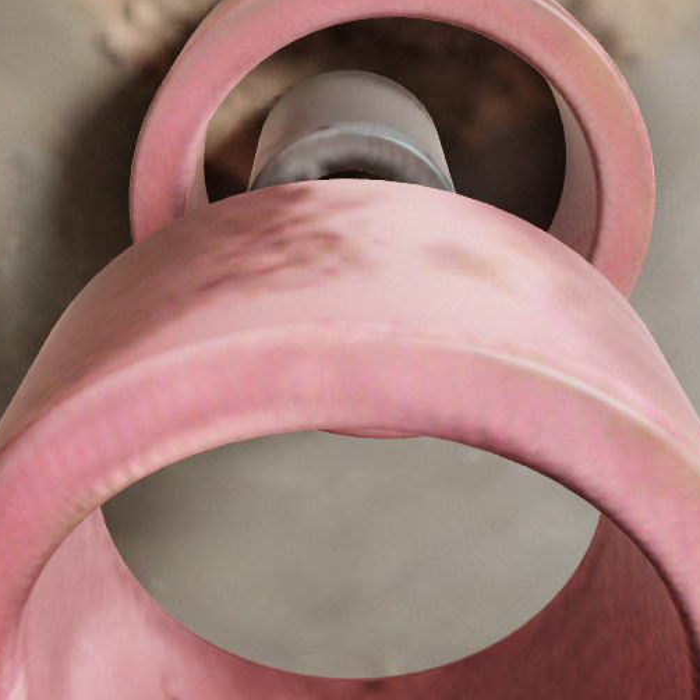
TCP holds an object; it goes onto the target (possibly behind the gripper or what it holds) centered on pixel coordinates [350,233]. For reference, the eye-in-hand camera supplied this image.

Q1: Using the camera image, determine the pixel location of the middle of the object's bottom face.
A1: [348, 482]
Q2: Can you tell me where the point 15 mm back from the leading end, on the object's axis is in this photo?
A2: [348, 588]
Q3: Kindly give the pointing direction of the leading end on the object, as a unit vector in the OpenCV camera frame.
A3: [0.03, -0.34, 0.94]
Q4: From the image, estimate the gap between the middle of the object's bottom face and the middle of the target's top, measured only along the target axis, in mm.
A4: 28.1
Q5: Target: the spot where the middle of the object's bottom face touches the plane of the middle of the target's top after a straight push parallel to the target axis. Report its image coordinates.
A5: [346, 344]
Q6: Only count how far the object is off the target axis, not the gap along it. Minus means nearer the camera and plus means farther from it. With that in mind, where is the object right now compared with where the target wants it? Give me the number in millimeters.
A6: +16.3 mm
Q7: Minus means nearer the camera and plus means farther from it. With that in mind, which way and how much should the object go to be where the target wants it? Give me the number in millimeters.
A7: -16.3 mm
